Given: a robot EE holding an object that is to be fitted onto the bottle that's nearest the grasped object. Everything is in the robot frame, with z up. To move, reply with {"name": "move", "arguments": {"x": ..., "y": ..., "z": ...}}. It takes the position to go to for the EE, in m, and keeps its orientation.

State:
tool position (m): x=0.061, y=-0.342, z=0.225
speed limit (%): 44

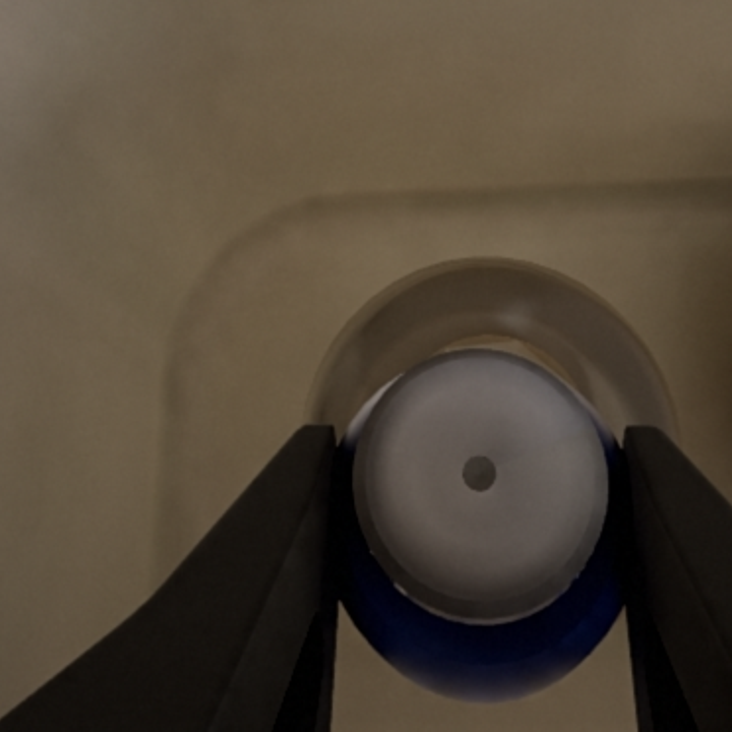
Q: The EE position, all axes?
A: x=0.061, y=-0.342, z=0.225
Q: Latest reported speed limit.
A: 44%
